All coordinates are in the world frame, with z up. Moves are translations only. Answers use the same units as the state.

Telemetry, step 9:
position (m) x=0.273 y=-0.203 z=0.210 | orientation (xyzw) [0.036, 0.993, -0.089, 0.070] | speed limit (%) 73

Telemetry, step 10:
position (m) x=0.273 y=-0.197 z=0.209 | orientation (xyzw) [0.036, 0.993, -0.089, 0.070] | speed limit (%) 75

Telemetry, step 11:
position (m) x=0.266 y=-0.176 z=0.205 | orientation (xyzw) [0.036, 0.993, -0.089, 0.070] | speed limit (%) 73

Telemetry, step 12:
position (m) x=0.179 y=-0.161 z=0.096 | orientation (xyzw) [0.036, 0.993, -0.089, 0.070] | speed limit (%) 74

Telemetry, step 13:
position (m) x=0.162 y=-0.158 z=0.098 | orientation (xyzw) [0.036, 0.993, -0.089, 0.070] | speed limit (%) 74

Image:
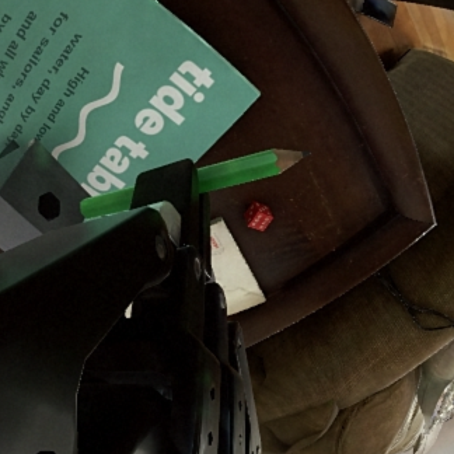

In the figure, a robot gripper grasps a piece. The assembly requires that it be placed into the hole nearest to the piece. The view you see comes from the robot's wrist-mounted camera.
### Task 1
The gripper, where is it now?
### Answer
x=0.162 y=-0.158 z=0.098
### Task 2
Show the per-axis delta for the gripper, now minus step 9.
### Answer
x=-0.111 y=0.045 z=-0.112
